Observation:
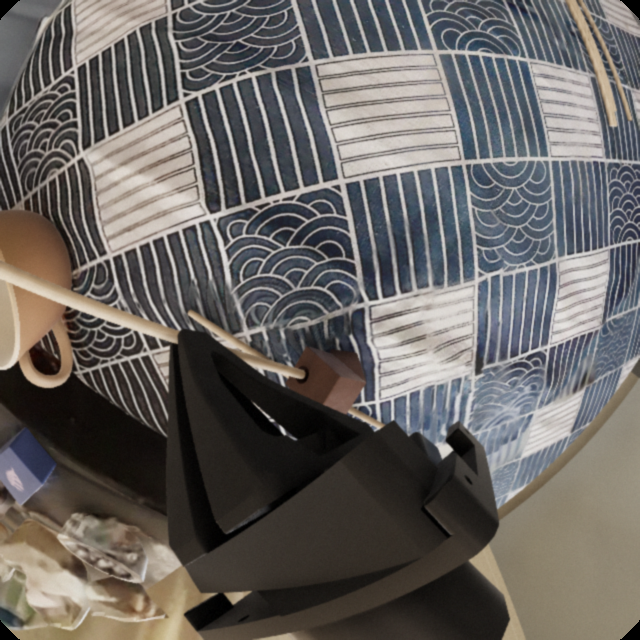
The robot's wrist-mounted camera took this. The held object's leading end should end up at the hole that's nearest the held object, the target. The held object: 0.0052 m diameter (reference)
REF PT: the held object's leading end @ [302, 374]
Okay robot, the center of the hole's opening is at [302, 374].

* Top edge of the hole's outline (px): [304, 365]
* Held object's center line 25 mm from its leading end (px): [271, 365]
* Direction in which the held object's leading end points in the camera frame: [0.58, 0.31, 0.75]
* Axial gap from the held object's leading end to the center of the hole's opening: 2 mm
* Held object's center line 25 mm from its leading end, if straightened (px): [267, 366]
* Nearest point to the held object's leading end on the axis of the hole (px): [299, 374]
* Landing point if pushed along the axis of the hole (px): [305, 375]
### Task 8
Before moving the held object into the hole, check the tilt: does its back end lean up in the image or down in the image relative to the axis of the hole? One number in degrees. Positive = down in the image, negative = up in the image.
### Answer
-1.3
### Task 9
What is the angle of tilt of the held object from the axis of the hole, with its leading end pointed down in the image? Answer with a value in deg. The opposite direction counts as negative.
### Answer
1.3
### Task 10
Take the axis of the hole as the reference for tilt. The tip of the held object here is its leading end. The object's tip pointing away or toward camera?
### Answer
away
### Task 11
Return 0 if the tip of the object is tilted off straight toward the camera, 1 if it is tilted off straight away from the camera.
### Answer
1
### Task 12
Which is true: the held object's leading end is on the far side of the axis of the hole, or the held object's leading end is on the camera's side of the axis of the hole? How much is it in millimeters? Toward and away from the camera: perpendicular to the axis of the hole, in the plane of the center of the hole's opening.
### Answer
Camera's side, 3 mm
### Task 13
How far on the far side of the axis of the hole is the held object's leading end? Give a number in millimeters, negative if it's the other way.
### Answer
-3
